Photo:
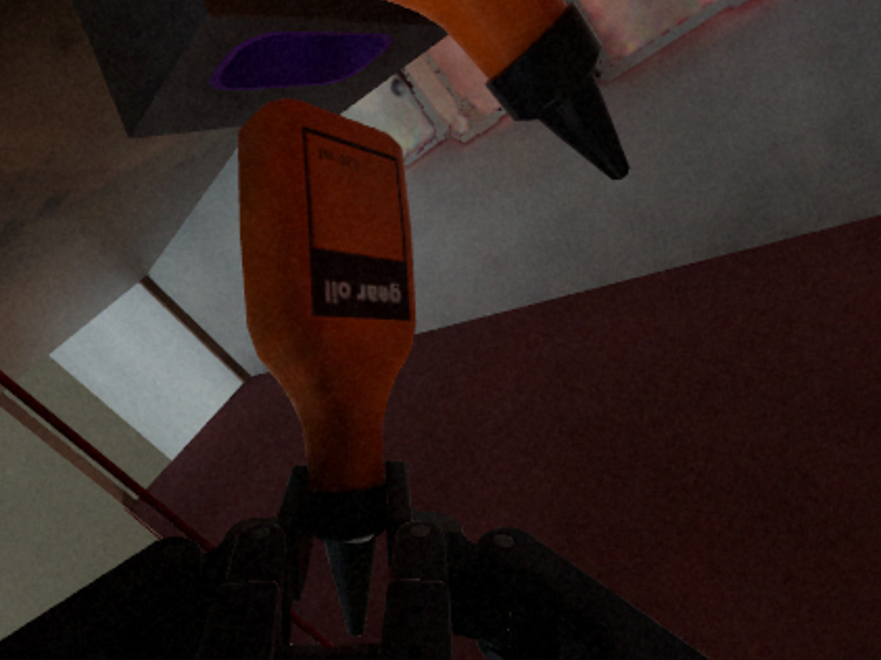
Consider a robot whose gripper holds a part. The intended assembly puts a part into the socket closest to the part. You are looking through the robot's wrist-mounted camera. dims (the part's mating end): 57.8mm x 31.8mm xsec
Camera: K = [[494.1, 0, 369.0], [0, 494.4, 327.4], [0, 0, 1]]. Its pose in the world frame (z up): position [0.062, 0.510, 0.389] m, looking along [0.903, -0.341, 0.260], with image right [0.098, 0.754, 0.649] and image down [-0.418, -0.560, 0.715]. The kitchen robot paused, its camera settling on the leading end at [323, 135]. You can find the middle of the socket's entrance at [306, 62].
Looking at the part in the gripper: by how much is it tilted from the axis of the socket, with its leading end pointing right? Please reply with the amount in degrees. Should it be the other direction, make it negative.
14
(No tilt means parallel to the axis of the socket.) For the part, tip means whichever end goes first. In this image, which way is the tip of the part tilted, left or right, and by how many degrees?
Right, 14 degrees
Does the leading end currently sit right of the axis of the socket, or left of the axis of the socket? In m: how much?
0.0023 m left
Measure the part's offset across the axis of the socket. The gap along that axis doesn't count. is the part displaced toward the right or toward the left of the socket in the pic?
toward the left
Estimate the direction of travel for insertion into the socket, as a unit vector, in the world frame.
[0.22, 0.33, -0.92]
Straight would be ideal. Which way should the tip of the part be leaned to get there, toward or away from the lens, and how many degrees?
Toward the lens, 17°
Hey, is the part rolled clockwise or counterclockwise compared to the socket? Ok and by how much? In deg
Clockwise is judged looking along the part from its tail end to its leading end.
1° clockwise
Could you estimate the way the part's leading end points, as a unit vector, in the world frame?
[0.52, 0.45, -0.72]
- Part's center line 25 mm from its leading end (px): [328, 205]
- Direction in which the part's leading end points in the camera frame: [-0.07, -0.99, 0.13]
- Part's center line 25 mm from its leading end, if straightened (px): [348, 206]
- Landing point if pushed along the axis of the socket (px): [300, 66]
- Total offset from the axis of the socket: 0.0031 m
